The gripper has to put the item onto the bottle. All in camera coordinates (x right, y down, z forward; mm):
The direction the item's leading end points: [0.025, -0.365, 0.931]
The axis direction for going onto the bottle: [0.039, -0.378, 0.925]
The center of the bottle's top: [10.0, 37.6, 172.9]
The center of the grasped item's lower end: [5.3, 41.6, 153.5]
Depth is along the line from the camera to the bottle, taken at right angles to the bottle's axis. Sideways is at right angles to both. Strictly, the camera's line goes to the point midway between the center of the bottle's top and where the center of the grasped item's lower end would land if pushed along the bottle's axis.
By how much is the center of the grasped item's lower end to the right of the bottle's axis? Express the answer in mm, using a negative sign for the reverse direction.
-4

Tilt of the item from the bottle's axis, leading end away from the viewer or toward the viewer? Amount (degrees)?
1° away

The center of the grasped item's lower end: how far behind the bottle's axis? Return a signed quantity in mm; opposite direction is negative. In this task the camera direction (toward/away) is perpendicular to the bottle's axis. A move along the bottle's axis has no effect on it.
-4

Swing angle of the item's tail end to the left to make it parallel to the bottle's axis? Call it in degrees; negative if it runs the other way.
+1
